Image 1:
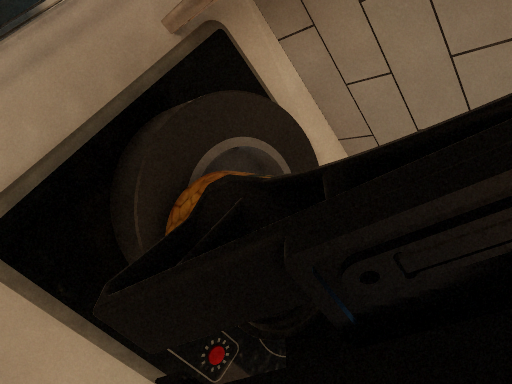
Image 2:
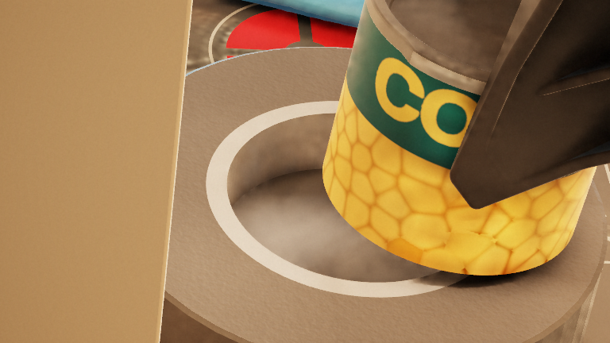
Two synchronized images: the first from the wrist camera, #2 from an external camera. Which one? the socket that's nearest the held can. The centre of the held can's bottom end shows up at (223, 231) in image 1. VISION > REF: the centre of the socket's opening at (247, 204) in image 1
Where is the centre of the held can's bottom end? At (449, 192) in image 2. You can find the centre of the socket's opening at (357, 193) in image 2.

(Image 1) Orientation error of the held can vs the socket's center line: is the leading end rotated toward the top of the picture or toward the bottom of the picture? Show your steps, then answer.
Leading end at (223, 231)
10 mm back along its center line: (234, 235)
If it were straight, that would be at (234, 234)
The difference has a component of 1.6 px toward the bottom of the picture
At about 1.99 px/mm, that's 1.6 / 1.99 = 0.8 mm
Its rear end leans asin(0.8 / 10) = 5° that way, so its leading end points toward the top of the picture
Answer: Up

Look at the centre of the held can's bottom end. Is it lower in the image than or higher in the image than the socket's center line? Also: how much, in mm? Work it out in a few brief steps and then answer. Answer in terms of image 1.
Leading end at (223, 231), socket at (247, 204)
Gap along the axis ≈ 4.3 mm
Pushed straight in, it lands at (219, 230)
Its miss has a component of 30.3 px toward the bottom of the picture
Scale that way ≈ 1.82 px/mm
Offset = 30.3 / 1.82 = 16.6 mm
Answer: Lower, 16.6 mm

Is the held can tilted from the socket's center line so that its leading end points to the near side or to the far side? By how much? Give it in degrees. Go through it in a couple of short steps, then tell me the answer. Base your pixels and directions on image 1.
Leading end at (223, 231)
10 mm back along its center line: (234, 235)
If it were straight, that would be at (234, 234)
The difference has a component of 0.1 px to the near side
At about 1.64 px/mm, that's 0.1 / 1.64 = 0.1 mm
Its rear end leans asin(0.1 / 10) = 1° that way, so its leading end points to the far side
Answer: Far side, 1°

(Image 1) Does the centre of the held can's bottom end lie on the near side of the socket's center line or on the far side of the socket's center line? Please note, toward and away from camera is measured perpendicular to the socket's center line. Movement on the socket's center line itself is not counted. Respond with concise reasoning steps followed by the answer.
Image 1: leading end at (223, 231), socket at (247, 204)
Image 2: leading end at (449, 192), socket at (357, 193)
Let g be the gap along the axis, d the offset away from image 1's camera, and s the offset downward in image 1
s ≈ 16.7 mm
In image 1 it looks -10.8 mm out along the axis: 0.58 g + 0.81 d - 0.06 s = -10.8
In image 2 it looks 22.5 mm across the axis (right is positive): -0.71 d + 0.7 s = 22.5
Solving: g = 4.4 mm, d = -15.2 mm
Answer: Near side
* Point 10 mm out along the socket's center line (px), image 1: (257, 205)
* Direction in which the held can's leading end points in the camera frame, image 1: [-0.58, -0.11, 0.81]
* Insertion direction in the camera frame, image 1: [-0.60, -0.03, 0.80]
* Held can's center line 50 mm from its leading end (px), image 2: (496, 26)
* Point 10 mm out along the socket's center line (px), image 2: (362, 162)
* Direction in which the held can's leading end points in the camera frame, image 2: [-0.18, 0.79, 0.58]
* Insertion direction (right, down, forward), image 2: [-0.11, 0.77, 0.63]
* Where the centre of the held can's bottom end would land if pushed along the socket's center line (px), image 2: (446, 205)
